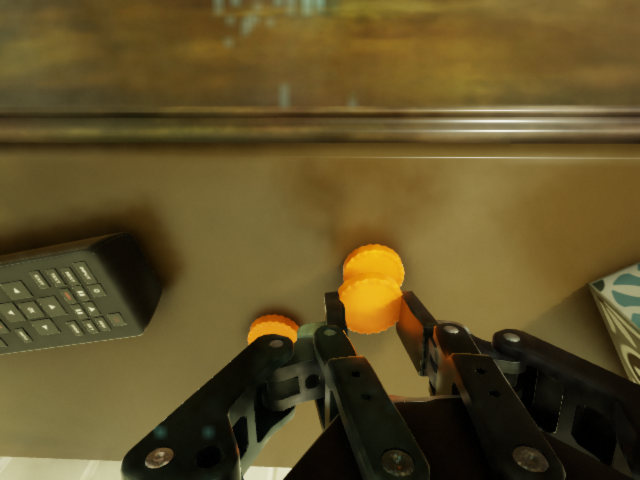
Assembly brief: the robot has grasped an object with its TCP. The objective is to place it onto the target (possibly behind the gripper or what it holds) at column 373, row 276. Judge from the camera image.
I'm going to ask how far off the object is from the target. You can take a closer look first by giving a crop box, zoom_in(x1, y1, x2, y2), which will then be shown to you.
zoom_in(290, 180, 450, 340)
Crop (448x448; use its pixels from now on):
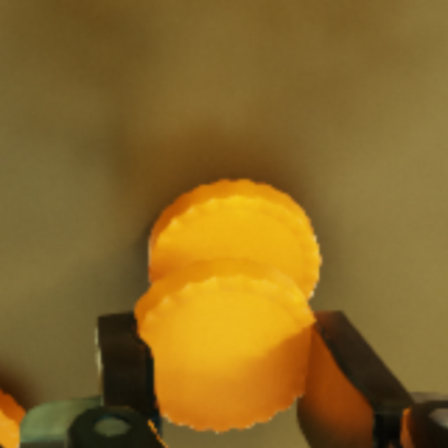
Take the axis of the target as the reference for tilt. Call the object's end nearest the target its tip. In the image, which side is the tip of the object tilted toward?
Left
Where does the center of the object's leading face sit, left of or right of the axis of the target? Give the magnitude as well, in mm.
4.3 mm left
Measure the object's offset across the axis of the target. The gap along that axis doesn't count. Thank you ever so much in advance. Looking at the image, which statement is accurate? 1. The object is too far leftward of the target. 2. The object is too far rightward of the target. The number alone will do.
1
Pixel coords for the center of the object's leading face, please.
(219, 334)
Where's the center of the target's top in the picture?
(234, 270)
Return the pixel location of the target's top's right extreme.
(321, 259)
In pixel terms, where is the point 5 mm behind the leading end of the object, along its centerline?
(223, 352)
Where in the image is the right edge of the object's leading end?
(311, 318)
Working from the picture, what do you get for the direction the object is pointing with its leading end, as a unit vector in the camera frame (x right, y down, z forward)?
[-0.03, -0.45, 0.89]
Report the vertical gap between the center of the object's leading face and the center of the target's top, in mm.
17.9
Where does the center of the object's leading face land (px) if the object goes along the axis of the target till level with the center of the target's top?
(211, 273)
